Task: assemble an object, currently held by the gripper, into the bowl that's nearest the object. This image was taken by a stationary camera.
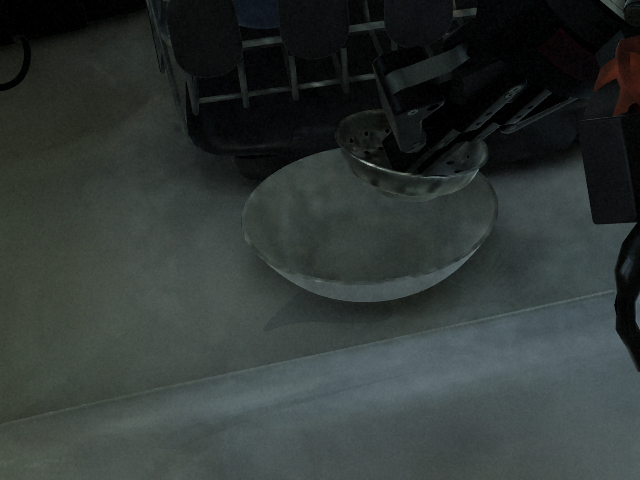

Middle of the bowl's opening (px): (369, 207)
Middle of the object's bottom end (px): (404, 184)
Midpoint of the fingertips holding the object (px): (406, 158)
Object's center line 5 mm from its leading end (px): (406, 176)
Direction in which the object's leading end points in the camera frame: [-0.11, 0.86, 0.50]
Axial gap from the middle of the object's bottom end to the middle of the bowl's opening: 14.0 mm
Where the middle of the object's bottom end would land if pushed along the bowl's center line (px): (406, 206)
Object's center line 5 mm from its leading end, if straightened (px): (404, 176)
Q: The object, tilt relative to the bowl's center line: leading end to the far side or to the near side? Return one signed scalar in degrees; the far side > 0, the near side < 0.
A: -4.3
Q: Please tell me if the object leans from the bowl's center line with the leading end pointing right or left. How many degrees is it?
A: 11.9° left
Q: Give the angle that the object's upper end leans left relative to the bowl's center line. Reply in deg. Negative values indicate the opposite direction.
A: -11.9
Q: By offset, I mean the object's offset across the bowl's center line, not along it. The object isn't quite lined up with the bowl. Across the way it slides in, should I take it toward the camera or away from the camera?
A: away
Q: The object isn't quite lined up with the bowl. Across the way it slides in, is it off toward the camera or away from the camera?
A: toward
